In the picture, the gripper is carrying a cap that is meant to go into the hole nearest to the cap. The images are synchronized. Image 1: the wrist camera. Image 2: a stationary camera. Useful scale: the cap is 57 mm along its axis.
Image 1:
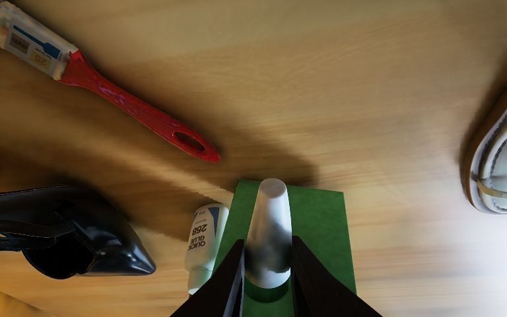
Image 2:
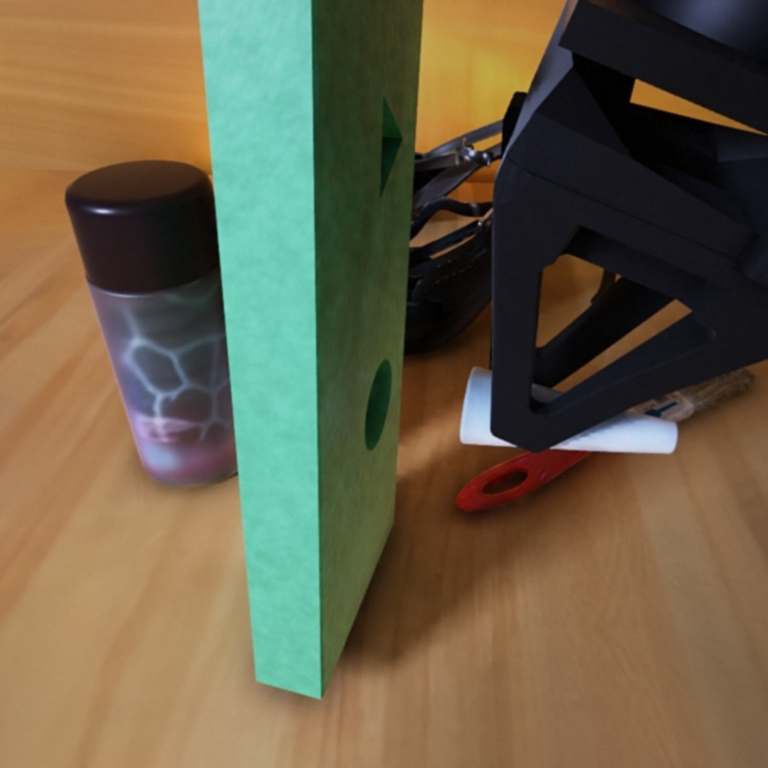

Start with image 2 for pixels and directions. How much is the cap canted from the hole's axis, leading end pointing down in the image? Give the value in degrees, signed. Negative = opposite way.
0
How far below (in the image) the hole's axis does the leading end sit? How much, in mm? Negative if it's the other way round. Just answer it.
-4.5
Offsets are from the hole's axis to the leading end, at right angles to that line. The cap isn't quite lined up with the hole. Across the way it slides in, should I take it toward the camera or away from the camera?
away
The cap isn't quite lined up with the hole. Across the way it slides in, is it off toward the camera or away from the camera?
toward
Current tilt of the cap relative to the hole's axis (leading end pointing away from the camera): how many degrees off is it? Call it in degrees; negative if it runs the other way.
0
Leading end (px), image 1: [266, 264]
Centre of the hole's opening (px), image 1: [264, 276]
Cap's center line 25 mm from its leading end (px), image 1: [268, 237]
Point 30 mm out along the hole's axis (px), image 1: [267, 249]
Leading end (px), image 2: [467, 404]
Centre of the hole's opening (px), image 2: [379, 404]
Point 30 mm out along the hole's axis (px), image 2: [477, 421]
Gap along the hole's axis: 26.4 mm
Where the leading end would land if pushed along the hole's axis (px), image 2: [379, 389]
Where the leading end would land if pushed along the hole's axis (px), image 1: [264, 286]
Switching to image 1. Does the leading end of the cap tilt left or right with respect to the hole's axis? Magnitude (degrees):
0°
